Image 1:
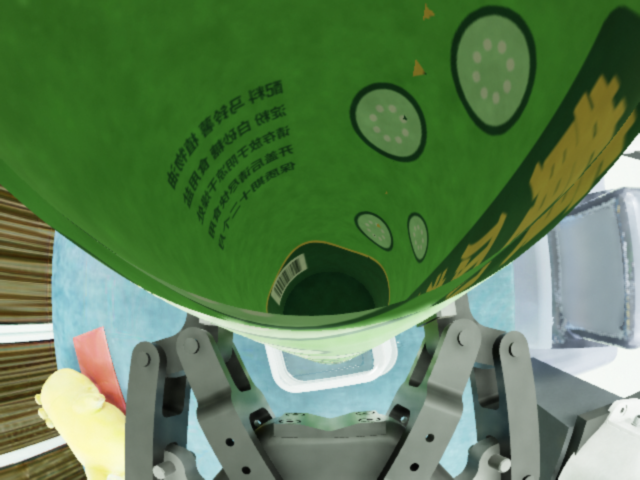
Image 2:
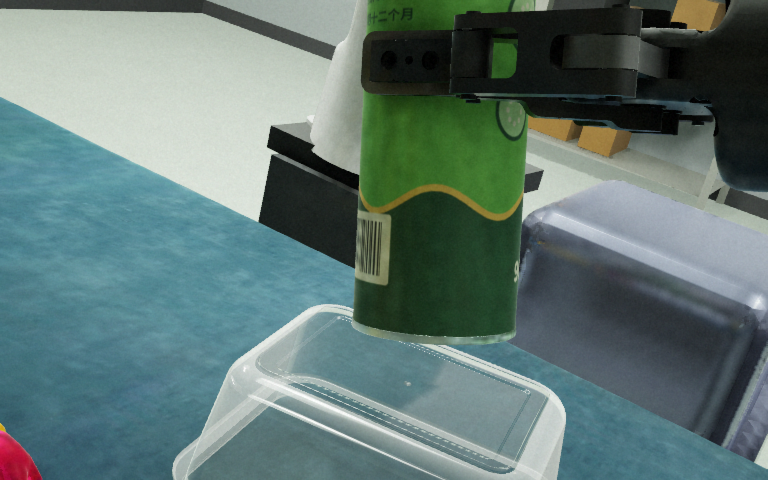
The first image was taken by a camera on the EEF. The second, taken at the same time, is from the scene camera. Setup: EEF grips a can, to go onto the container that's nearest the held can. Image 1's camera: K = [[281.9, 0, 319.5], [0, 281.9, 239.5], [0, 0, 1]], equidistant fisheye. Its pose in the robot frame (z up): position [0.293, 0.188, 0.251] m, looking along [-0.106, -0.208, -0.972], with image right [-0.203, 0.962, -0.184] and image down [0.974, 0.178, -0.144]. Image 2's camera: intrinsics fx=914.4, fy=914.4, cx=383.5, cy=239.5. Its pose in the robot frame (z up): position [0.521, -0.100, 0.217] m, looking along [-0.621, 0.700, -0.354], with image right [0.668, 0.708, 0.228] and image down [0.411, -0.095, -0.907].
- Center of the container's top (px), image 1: (312, 316)
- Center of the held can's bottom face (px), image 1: (329, 316)
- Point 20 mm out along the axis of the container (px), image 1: (306, 320)
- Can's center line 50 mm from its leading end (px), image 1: (328, 299)
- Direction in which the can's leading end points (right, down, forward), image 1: [0.05, 0.44, 0.90]
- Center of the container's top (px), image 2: (407, 379)
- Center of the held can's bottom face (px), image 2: (433, 328)
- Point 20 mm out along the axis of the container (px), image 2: (419, 334)
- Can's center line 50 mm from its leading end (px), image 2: (440, 202)
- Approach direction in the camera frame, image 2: [-0.23, 0.91, 0.35]
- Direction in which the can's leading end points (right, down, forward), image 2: [-0.05, 0.99, 0.09]
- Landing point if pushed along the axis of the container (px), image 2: (422, 365)
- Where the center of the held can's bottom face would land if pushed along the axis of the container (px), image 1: (333, 314)

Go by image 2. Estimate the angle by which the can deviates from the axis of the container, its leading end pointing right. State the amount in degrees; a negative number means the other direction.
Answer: 12

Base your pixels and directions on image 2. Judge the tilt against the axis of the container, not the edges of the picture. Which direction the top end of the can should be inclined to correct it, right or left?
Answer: It should be inclined to the right.

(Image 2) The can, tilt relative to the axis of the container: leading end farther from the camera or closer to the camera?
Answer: Closer

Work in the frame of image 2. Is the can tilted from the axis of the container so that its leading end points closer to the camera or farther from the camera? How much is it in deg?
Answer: Closer, 15°

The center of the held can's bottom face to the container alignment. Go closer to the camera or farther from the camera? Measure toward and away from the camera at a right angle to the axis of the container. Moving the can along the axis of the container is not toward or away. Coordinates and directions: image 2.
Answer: Closer

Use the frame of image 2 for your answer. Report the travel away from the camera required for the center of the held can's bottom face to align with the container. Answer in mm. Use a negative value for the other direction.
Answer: -15.1
